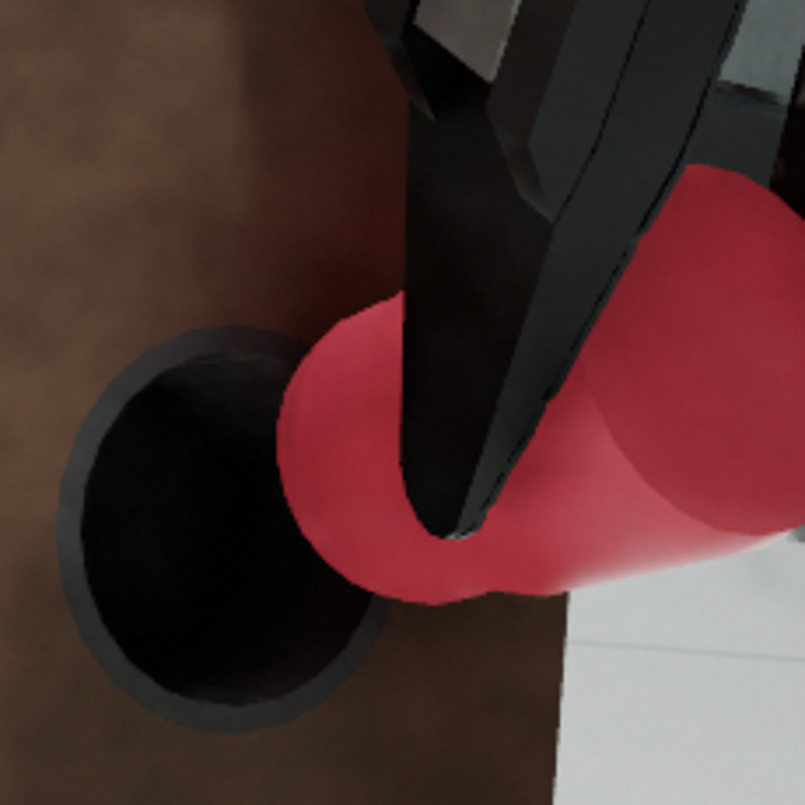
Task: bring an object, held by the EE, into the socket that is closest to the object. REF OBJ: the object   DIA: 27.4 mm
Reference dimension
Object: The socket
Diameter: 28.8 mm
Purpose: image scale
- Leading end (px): (397, 458)
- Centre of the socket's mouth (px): (239, 527)
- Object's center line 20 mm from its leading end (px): (543, 409)
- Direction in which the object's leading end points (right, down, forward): [-0.48, 0.26, 0.84]
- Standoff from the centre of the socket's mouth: 3 mm
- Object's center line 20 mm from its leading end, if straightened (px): (550, 456)
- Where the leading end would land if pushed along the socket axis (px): (375, 459)

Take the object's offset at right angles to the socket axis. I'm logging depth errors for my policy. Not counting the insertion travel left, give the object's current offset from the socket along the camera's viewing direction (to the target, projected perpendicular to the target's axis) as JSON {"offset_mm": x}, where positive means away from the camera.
{"offset_mm": 14}

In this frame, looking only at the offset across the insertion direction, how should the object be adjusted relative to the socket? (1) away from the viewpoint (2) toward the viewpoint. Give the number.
2

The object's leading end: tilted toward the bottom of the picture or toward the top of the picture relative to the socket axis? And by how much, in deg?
10.4 degrees down

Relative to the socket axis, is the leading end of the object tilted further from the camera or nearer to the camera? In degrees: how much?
1.1 degrees further

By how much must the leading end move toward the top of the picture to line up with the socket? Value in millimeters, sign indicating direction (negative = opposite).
-6

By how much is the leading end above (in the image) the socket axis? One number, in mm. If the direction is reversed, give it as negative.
6
